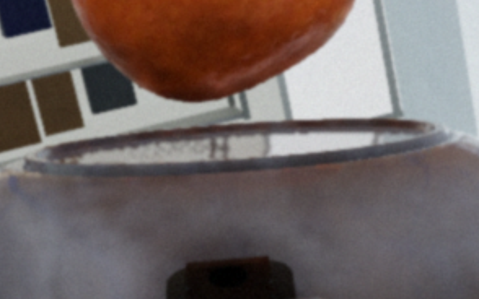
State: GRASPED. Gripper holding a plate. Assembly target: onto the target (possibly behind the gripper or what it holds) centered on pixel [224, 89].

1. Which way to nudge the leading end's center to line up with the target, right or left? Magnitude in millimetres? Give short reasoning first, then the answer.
Leading end at (236, 137), target at (224, 89)
Gap along the axis ≈ 11.6 mm
Pushed straight on, it lands at (226, 92)
Its miss has a component of 0.8 px right
Scale that way ≈ 4.07 px/mm
Offset = 0.8 / 4.07 = 0.2 mm
=> Left, 0.2 mm
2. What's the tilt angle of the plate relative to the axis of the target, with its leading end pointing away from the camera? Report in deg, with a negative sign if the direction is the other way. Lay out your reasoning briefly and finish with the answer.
Leading end at (236, 137)
20 mm back along its center line: (241, 217)
If it were straight, that would be at (252, 214)
The difference has a component of 1.9 px closer to the camera
At about 0.99 px/mm, that's 1.9 / 0.99 = 1.9 mm
Its back end leans asin(1.9 / 20) = 5° that way, so its leading end points farther from the camera
=> 5
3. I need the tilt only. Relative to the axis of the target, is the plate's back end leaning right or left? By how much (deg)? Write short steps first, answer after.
Leading end at (236, 137)
20 mm back along its center line: (241, 217)
If it were straight, that would be at (252, 214)
The difference has a component of 11.6 px left
At about 4.0 px/mm, that's 11.6 / 4.0 = 2.9 mm
Its back end leans asin(2.9 / 20) = 8° that way, so its leading end points right
=> Left, 8 deg
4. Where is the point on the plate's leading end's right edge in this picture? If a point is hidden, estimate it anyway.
(444, 123)
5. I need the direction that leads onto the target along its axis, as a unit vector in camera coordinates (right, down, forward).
[-0.21, -0.94, -0.26]
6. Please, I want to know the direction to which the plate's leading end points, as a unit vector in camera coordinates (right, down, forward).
[-0.07, -0.98, -0.17]
